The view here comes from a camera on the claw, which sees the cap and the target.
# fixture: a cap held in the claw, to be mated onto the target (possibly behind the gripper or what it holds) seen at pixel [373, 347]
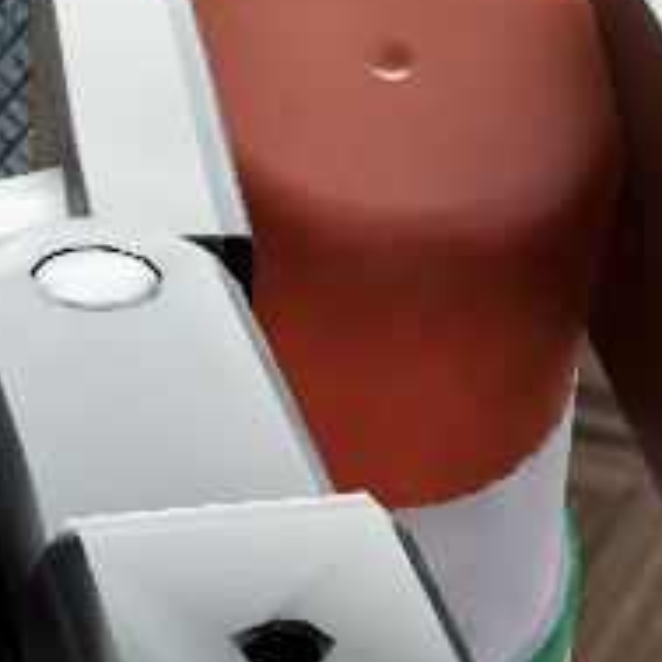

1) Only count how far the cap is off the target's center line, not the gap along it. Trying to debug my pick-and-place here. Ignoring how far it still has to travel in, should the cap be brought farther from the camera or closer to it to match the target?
Farther
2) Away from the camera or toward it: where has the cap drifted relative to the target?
Toward it
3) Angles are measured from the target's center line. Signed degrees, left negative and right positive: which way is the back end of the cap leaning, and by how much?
+6°
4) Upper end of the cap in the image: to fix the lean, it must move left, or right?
left
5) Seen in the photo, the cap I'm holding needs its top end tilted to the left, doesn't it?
Yes
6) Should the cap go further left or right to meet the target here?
right
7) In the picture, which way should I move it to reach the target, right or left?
right
